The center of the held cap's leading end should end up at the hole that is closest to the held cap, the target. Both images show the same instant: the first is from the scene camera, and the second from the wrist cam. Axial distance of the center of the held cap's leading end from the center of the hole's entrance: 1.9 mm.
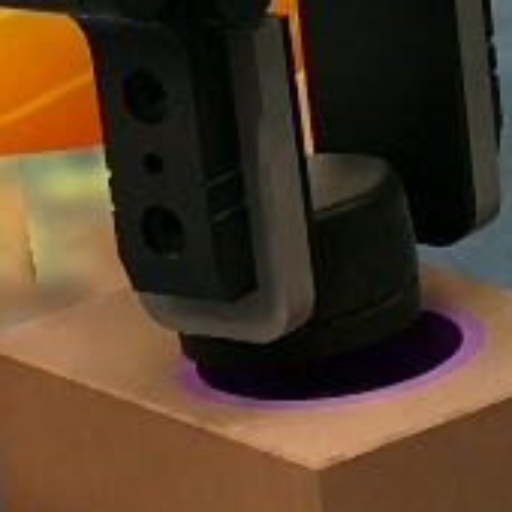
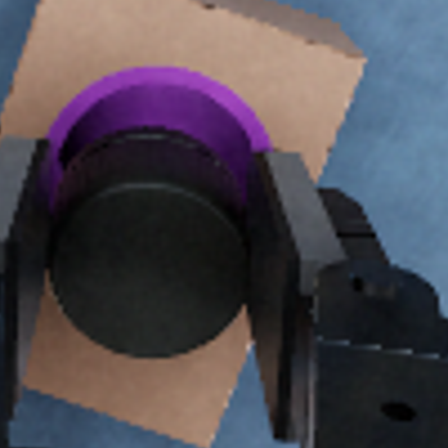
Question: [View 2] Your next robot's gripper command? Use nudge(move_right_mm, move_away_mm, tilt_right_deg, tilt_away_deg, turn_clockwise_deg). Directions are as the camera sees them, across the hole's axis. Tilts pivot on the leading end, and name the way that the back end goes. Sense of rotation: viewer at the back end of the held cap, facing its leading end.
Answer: nudge(1.7, -4.3, 0, -5, 0)
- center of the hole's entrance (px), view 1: [329, 351]
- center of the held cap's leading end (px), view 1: [303, 328]
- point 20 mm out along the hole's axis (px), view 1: [308, 189]
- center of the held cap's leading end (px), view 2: [147, 212]
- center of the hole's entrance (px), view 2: [157, 180]
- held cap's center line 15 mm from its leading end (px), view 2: [150, 265]
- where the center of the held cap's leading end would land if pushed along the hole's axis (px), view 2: [147, 207]
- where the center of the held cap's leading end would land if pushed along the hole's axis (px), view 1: [305, 343]

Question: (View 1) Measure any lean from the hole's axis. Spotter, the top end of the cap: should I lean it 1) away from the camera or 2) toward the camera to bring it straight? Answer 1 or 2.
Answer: 2

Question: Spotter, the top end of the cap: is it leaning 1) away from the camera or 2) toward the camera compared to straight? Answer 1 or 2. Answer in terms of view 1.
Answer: 1
